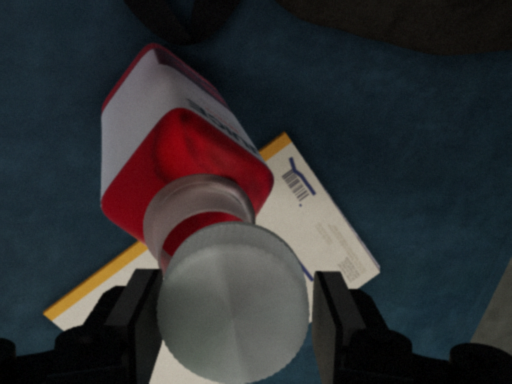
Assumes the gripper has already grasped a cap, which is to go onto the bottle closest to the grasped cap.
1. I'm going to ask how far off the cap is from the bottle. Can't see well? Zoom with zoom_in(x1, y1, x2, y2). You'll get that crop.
zoom_in(90, 84, 390, 384)
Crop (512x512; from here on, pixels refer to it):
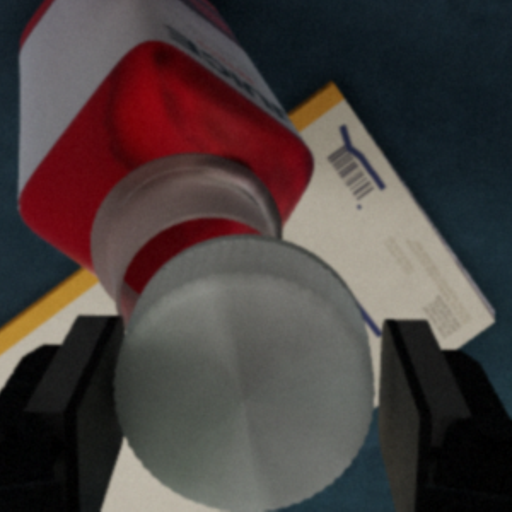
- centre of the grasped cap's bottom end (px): (248, 348)
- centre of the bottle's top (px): (205, 292)
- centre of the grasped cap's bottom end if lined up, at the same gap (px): (229, 365)
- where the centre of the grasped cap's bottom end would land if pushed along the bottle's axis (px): (221, 276)
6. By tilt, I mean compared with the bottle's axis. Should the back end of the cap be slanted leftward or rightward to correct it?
It should be slanted rightward.
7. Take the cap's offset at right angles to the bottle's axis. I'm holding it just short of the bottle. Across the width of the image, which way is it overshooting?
To the right.
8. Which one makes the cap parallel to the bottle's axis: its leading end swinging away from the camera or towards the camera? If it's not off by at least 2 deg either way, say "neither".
towards
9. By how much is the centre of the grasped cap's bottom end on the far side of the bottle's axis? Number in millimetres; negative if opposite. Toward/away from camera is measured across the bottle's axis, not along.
-2
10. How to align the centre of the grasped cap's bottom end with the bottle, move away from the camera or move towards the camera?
away
